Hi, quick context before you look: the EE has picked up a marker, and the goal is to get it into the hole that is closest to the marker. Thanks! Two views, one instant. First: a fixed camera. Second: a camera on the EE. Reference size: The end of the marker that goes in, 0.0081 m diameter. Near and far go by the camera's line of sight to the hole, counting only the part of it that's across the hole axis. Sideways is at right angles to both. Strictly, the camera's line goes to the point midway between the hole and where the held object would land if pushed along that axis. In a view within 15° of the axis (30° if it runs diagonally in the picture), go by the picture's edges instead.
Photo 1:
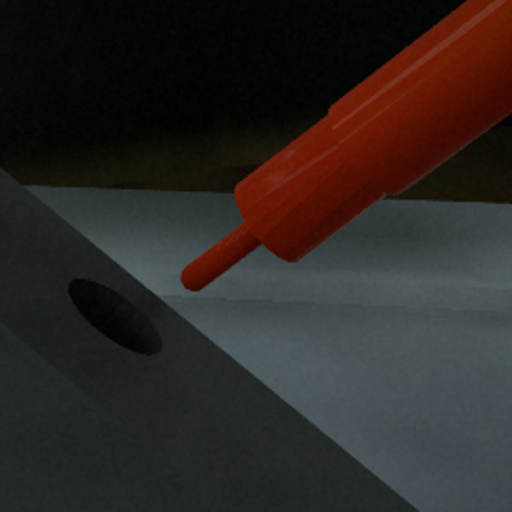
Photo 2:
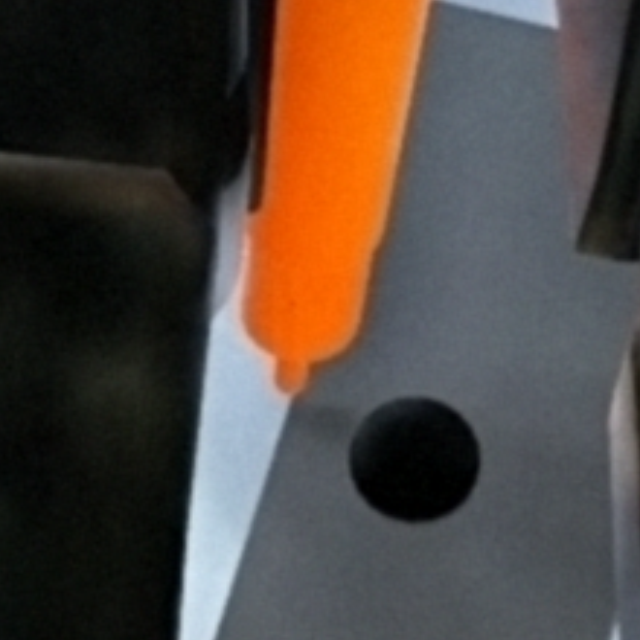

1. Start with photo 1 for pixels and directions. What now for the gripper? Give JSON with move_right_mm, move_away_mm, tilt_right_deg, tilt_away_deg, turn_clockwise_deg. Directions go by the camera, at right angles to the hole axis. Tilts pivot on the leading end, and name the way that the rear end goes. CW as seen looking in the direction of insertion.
{"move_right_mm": -2.9, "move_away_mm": -9.6, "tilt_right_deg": -14, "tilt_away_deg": 5, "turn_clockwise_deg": 0}
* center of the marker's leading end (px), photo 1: (184, 285)
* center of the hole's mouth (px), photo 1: (115, 316)
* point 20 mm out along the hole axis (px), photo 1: (258, 131)
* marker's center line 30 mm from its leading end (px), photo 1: (459, 77)
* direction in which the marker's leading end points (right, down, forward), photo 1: [-0.67, 0.57, 0.49]
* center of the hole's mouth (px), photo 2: (414, 458)
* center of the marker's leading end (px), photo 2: (288, 387)
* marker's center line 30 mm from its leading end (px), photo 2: (328, 117)
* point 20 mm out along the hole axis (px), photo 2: (418, 359)
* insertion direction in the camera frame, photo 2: [0.04, 0.41, 0.91]
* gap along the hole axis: 2.2 mm
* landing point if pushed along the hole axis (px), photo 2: (289, 397)
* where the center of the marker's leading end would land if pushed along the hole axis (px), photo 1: (169, 304)
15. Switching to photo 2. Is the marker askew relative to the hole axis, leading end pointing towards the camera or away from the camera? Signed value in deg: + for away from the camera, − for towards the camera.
-12
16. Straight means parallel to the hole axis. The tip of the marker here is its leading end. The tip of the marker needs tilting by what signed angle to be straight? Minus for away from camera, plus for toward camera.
-12°
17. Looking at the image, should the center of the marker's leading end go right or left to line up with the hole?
right
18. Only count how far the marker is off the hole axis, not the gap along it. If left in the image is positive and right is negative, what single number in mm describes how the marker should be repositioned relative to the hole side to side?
-8.7 mm
